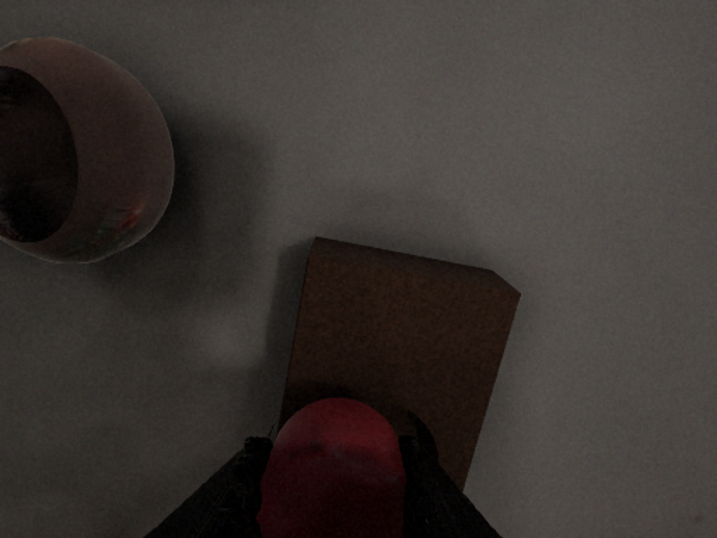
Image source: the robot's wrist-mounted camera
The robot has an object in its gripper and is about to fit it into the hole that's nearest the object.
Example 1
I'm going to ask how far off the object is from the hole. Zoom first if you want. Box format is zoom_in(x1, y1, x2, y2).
zoom_in(120, 178, 480, 538)
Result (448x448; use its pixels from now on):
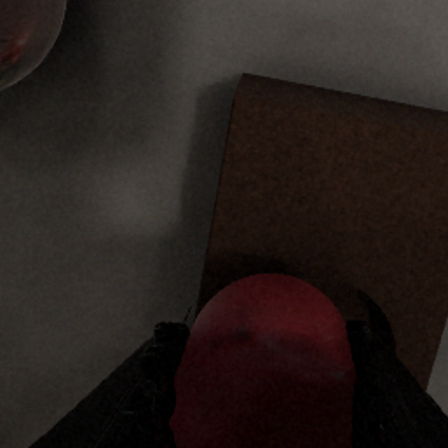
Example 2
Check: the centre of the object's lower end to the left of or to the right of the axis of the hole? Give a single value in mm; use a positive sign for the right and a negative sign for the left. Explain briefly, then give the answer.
Leading end at (267, 367), hole at (315, 365)
Gap along the axis ≈ 10.0 mm
Pushed straight in, it lands at (269, 330)
Its miss has a component of 46.1 px to the left
Scale that way ≈ 5.4 px/mm
Offset = 46.1 / 5.4 = 8.5 mm
Final answer: -8.5
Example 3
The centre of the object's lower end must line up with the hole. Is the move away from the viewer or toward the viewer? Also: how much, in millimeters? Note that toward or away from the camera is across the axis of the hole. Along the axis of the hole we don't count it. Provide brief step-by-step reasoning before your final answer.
Leading end at (267, 367), hole at (315, 365)
Gap along the axis ≈ 10.0 mm
Pushed straight in, it lands at (269, 330)
Its miss has a component of 35.1 px toward the viewer
Scale that way ≈ 4.71 px/mm
Offset = 35.1 / 4.71 = 7.5 mm
Final answer: 7.5 mm away
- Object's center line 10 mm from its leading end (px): (263, 412)
